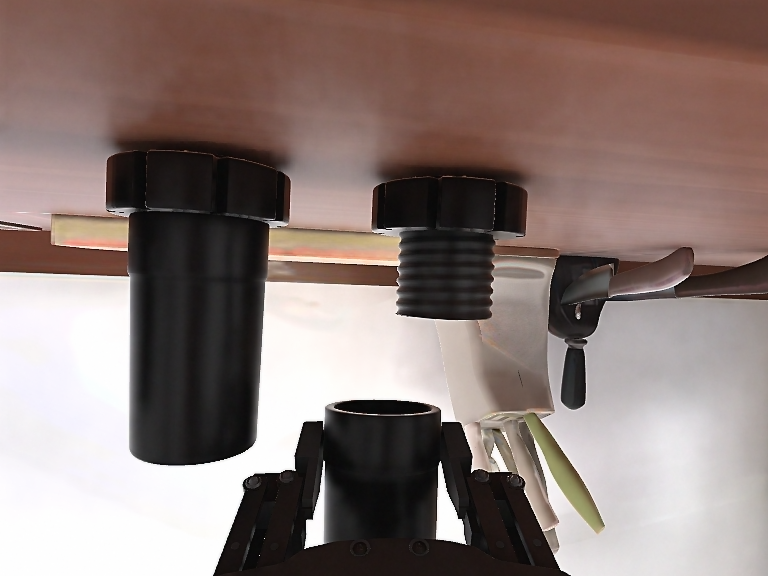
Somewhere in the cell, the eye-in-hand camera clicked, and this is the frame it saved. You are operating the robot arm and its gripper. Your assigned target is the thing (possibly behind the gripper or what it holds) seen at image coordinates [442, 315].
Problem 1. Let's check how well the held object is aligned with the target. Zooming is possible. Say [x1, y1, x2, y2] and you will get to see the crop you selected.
[120, 196, 500, 576]
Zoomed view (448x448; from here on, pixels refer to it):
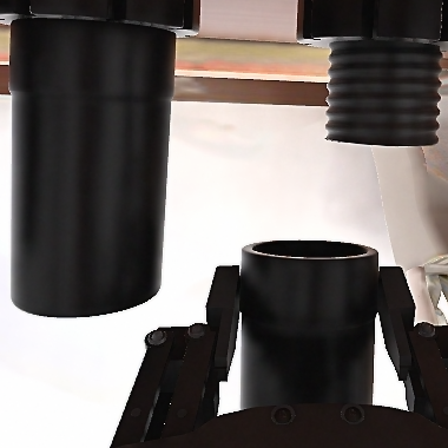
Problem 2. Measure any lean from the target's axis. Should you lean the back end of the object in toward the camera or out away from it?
away
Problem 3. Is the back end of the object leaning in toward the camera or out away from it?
toward
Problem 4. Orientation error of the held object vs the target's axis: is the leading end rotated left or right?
left
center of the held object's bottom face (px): (310, 248)
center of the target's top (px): (380, 140)
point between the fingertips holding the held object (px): (309, 290)
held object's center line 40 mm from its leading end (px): (306, 380)
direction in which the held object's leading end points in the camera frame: [0.02, -0.99, 0.10]
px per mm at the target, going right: 3.2
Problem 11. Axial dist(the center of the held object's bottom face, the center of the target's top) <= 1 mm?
no
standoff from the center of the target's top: 35.0 mm
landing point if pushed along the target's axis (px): (314, 138)
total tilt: 8 deg
